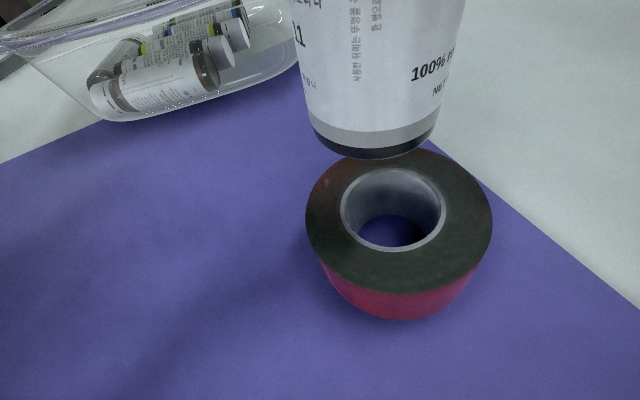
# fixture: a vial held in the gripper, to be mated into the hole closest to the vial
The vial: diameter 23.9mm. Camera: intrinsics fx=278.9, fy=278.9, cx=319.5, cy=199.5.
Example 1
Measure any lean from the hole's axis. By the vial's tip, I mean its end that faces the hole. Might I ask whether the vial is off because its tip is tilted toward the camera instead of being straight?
Yes
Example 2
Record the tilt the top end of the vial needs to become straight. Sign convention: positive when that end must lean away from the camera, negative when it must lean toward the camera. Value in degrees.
-2°
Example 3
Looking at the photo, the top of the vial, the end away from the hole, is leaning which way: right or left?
right
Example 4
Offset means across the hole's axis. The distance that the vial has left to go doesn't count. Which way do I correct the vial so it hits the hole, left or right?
right
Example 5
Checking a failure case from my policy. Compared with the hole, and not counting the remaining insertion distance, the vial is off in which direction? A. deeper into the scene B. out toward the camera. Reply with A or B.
B
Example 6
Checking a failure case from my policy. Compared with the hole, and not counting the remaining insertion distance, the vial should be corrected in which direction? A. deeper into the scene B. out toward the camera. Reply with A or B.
A
